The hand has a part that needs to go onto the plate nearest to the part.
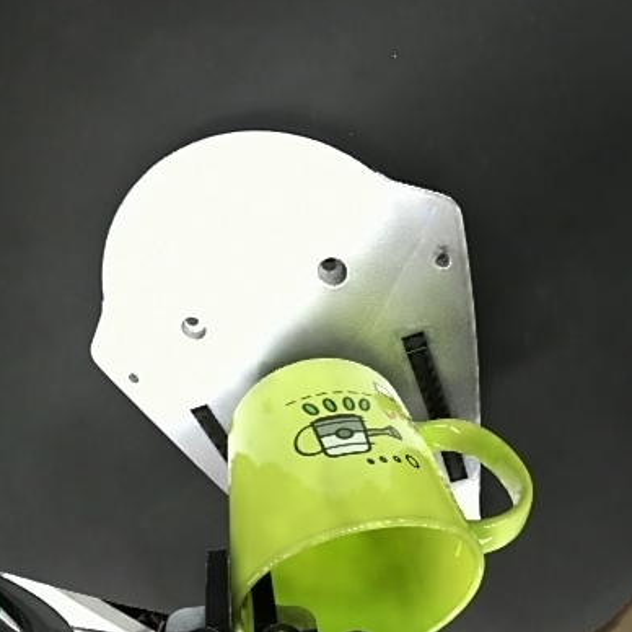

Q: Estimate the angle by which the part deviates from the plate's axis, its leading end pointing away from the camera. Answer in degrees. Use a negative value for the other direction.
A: +4

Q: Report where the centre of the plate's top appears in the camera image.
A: (320, 417)

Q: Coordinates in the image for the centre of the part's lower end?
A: (317, 434)

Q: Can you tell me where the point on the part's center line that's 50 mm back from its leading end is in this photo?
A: (337, 510)

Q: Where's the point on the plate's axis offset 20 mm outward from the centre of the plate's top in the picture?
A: (318, 443)

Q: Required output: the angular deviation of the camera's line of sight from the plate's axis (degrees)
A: 38 degrees

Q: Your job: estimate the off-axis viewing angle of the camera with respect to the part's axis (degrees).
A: 38 degrees

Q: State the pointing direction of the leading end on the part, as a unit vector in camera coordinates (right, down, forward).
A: [-0.03, -0.53, 0.85]

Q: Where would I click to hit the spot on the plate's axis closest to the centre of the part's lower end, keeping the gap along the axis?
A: (319, 437)

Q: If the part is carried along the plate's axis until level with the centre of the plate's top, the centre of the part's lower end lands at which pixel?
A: (318, 414)
